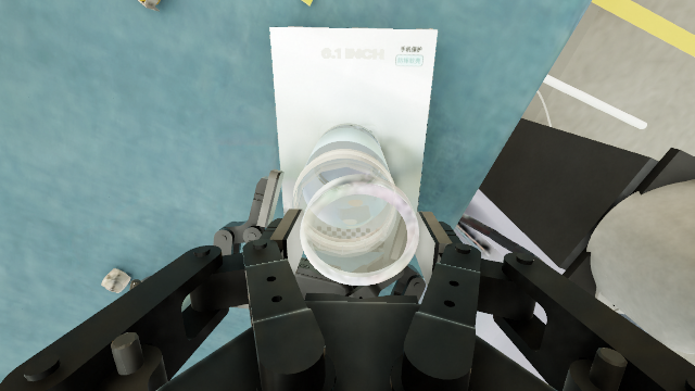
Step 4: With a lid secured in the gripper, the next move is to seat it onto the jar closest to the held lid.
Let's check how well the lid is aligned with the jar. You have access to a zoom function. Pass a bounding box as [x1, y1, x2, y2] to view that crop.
[240, 120, 440, 320]
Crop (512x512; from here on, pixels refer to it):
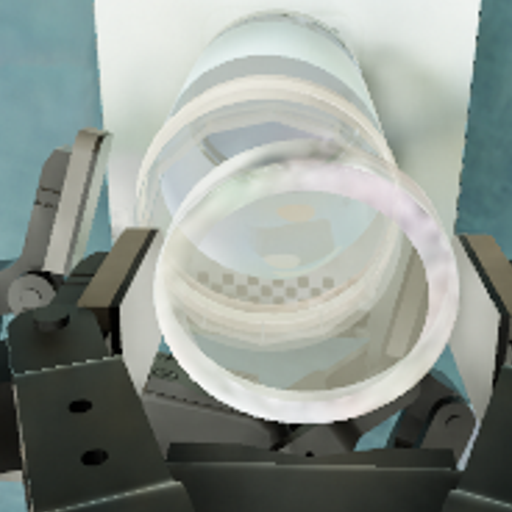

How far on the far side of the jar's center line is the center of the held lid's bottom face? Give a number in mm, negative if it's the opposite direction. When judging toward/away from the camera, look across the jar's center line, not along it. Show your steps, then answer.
Leading end at (305, 274), jar at (266, 233)
Gap along the axis ≈ 1.5 mm
Pushed straight on, it lands at (305, 270)
Its miss has a component of 36.5 px away from the camera
Scale that way ≈ 4.59 px/mm
Offset = 36.5 / 4.59 = 8.0 mm
Answer: +8.0

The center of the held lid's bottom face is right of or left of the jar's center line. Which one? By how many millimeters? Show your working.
Leading end at (305, 274), jar at (266, 233)
Gap along the axis ≈ 1.5 mm
Pushed straight on, it lands at (305, 270)
Its miss has a component of 39.3 px right
Scale that way ≈ 5.17 px/mm
Offset = 39.3 / 5.17 = 7.6 mm
Answer: Right, 7.6 mm
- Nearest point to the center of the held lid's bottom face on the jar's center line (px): (266, 237)
